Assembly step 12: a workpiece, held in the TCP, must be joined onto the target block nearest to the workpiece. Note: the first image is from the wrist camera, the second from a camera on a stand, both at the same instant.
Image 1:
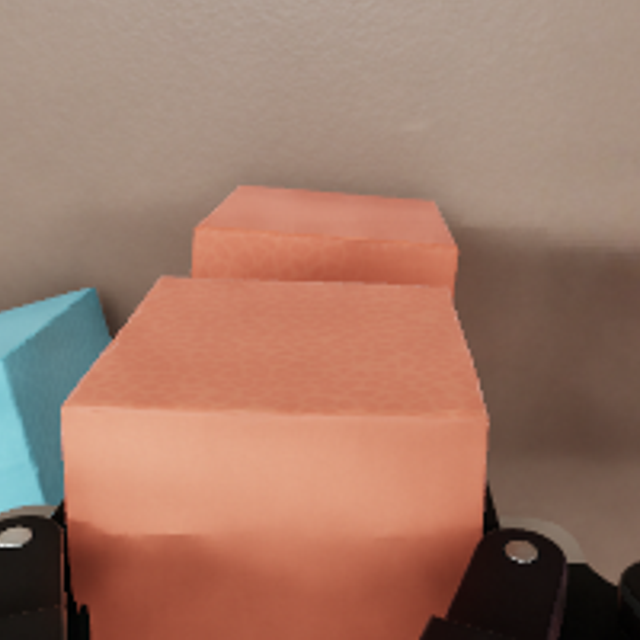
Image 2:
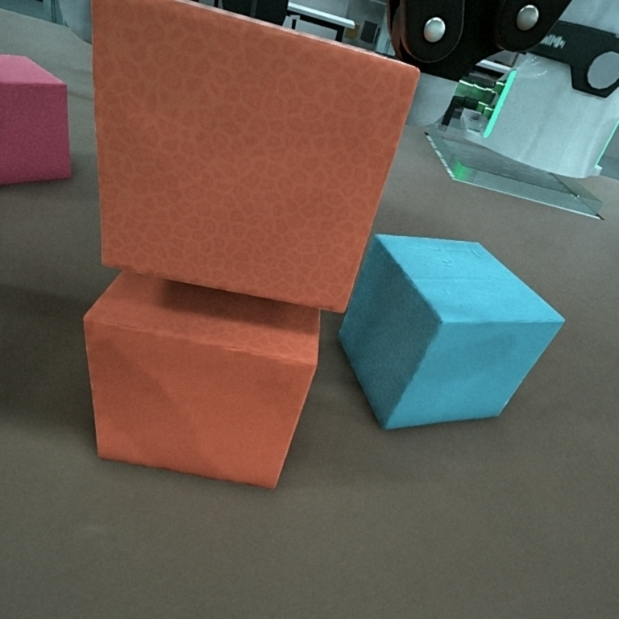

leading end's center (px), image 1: [304, 409]
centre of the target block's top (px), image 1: [312, 371]
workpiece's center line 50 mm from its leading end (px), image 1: [276, 566]
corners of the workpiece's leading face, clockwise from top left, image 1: [160, 275], [450, 280], [441, 537], [165, 531]
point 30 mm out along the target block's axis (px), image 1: [300, 431]
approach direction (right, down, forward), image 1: [0.01, -0.09, 1.00]
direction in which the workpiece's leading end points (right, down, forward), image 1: [0.00, -0.14, 0.99]
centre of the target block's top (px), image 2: [230, 276]
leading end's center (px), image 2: [239, 243]
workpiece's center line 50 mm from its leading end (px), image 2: [268, 62]
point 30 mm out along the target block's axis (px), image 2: [244, 185]
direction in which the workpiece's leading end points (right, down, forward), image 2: [-0.23, 0.82, 0.53]
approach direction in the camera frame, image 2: [-0.23, 0.78, 0.58]
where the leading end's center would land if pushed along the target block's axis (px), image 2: [235, 268]
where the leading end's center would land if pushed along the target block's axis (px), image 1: [308, 391]
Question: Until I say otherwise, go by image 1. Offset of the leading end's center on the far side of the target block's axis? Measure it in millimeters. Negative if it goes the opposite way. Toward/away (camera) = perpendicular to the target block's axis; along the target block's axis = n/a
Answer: +5
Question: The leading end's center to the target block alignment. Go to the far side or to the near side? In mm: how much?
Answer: near side, 5 mm
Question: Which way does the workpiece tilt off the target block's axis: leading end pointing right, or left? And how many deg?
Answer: left, 1 degree
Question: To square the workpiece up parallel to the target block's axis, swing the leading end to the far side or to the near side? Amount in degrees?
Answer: far side, 3 degrees
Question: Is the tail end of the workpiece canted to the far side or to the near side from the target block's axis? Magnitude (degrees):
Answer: far side, 3 degrees
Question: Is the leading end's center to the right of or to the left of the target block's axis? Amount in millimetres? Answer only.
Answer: 0 mm
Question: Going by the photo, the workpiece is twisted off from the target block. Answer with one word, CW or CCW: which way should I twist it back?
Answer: CW
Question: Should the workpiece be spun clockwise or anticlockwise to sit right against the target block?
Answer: clockwise
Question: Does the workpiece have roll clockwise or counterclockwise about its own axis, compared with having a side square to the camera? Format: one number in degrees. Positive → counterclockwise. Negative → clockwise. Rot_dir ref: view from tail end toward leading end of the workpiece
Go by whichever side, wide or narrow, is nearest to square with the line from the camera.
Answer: +9
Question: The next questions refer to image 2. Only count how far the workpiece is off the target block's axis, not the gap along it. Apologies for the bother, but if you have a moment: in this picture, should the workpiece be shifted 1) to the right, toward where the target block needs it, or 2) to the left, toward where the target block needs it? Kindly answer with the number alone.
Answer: 2
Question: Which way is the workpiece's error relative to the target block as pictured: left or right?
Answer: Right
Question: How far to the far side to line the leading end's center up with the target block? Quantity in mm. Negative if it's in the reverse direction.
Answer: -5
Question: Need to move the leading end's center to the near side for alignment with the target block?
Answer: yes
